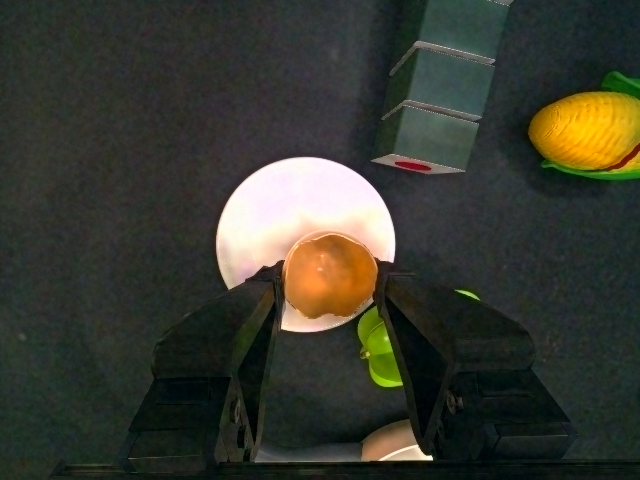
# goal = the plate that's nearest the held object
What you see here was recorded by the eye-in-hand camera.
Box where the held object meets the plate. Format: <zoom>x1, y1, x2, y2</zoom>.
<zoom>210, 100, 500, 390</zoom>
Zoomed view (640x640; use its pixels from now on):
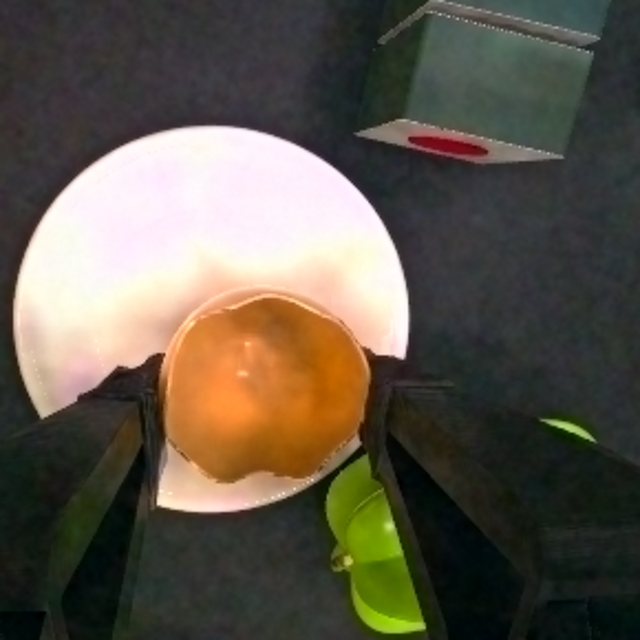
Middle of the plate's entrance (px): (213, 330)
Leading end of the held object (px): (244, 339)
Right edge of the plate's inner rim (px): (387, 327)
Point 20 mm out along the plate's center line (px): (216, 350)
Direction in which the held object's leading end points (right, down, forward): [-0.16, -0.37, 0.92]
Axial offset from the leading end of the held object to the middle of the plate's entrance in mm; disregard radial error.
Can't tell exactly from nearly end-on: probably 0 to 12 mm. A side view would settle it.
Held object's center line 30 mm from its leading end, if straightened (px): (256, 375)
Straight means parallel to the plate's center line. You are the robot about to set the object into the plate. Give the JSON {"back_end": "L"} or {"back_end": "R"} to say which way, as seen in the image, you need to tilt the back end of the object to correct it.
{"back_end": "L"}
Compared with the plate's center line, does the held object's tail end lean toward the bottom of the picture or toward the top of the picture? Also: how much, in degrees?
Down, 11°
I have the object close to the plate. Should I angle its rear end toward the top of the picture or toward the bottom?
Top
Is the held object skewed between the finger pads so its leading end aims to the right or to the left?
Left
